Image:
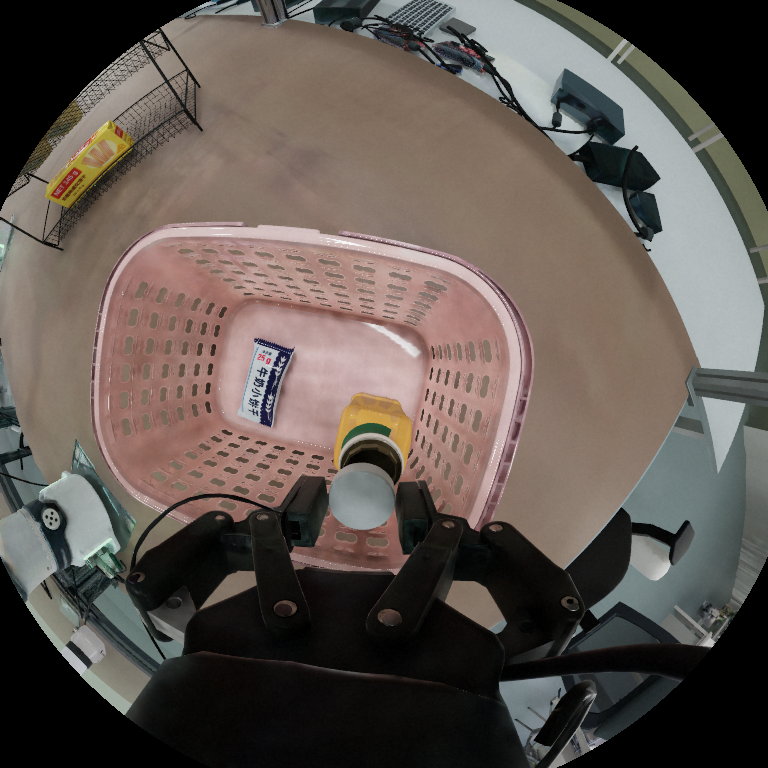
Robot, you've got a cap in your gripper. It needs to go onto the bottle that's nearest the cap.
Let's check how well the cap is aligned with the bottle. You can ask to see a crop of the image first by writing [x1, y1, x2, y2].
[300, 400, 460, 560]
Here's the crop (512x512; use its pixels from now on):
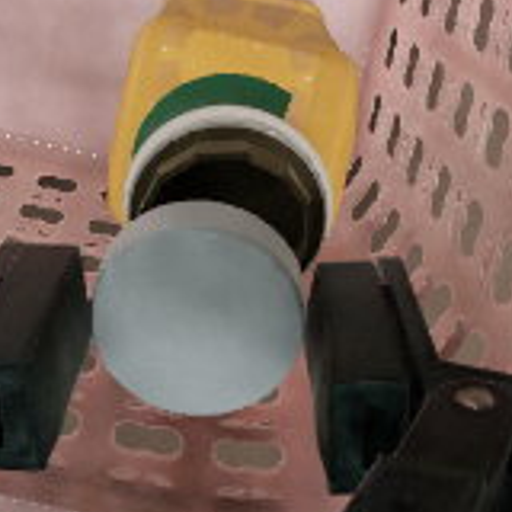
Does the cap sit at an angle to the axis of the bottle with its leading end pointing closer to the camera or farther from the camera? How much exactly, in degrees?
Farther, 2°
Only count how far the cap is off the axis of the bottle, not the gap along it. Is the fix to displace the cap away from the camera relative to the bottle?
No
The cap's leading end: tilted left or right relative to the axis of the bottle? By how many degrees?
Right, 1°
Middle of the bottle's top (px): [226, 235]
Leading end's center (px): [200, 297]
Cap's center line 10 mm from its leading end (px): [197, 320]
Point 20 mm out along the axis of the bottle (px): [224, 280]
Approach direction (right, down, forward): [-0.02, -0.08, 1.00]
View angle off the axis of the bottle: 22°
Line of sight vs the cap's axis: 24°
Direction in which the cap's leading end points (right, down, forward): [-0.02, -0.05, 1.00]
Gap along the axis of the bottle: 3.2 mm
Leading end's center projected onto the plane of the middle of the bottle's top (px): [200, 290]
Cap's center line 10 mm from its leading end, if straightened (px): [197, 322]
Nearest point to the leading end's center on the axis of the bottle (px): [226, 241]
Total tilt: 2°
